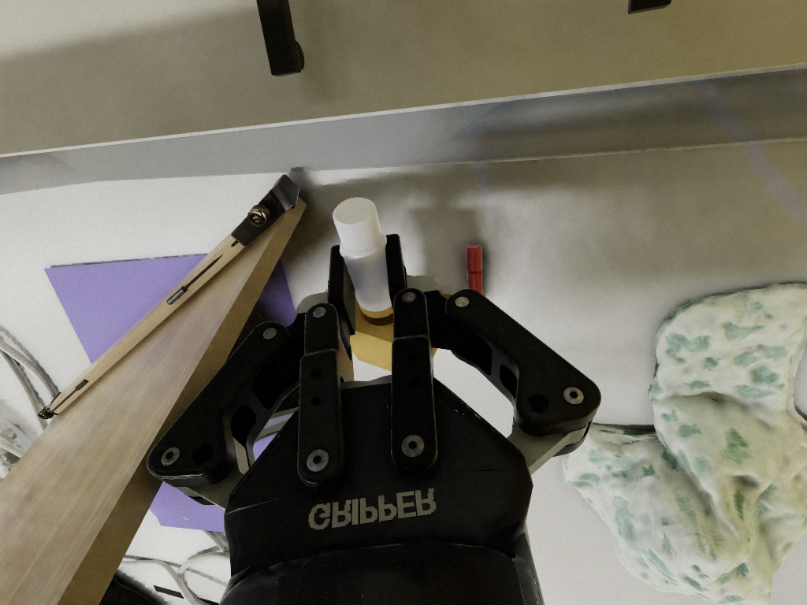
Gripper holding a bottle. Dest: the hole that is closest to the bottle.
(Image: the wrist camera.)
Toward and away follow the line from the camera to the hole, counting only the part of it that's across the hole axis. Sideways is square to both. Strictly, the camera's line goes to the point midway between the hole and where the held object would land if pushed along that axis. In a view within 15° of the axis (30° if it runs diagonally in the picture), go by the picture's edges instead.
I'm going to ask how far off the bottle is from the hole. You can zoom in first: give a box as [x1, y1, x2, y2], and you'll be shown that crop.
[290, 170, 480, 360]
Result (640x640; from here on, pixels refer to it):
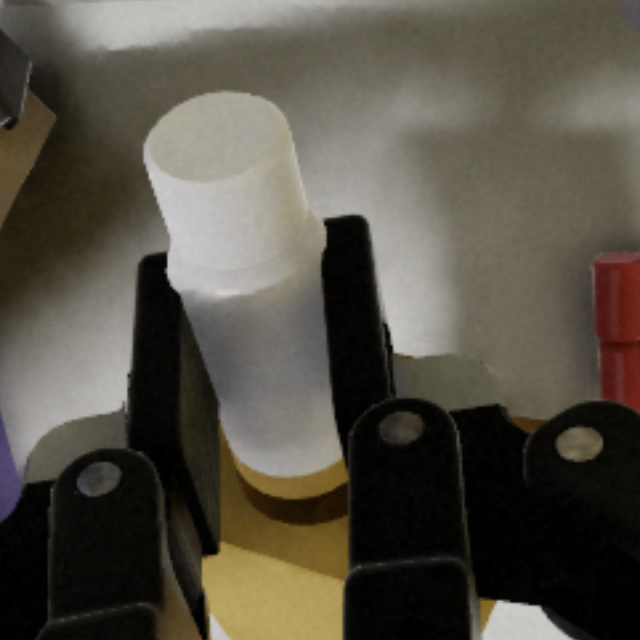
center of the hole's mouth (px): (318, 450)
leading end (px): (304, 447)
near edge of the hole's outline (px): (352, 512)
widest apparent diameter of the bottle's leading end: 134 px
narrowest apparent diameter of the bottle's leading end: 106 px
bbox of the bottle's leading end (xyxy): [238, 394, 370, 503]
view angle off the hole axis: 38°
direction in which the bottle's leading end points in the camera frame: [0.12, 0.58, 0.80]
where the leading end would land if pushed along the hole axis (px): (307, 453)
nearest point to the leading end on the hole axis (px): (315, 444)
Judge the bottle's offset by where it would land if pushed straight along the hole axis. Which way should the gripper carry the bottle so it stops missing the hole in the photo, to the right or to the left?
It should carry it to the right.
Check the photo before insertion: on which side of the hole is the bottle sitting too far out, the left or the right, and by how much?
The left, 1.7 mm
